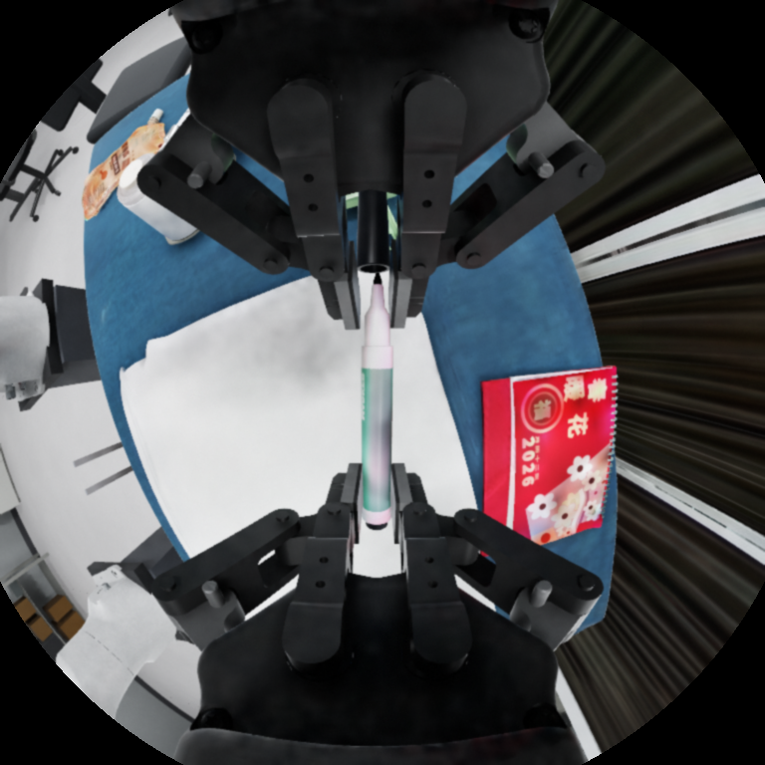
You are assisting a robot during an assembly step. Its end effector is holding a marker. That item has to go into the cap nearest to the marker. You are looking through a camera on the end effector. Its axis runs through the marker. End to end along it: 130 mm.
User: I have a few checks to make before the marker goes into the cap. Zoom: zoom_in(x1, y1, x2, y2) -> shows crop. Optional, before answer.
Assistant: zoom_in(340, 220, 440, 320)
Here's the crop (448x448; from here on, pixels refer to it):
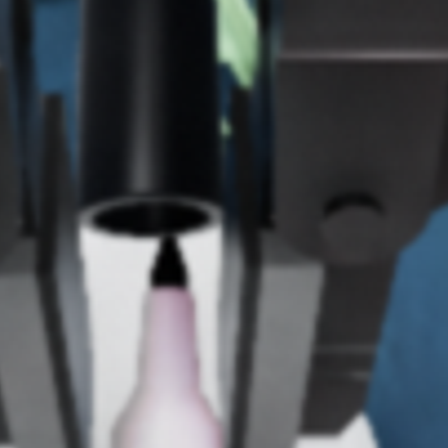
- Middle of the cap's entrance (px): (151, 219)
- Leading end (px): (169, 237)
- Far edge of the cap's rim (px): (152, 235)
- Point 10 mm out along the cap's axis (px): (153, 312)
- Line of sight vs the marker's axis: 77°
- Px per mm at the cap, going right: 9.6
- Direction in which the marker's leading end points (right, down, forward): [0.01, -0.99, -0.14]
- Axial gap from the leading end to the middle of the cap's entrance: 2 mm
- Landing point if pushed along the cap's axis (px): (169, 219)
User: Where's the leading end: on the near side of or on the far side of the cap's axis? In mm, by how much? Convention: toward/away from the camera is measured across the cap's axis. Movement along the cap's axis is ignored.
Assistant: 0 mm
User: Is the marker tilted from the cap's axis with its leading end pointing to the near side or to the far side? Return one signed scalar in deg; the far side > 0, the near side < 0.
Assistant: -3
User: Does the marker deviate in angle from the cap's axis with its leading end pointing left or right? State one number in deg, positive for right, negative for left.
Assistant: 2
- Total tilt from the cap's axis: 4°
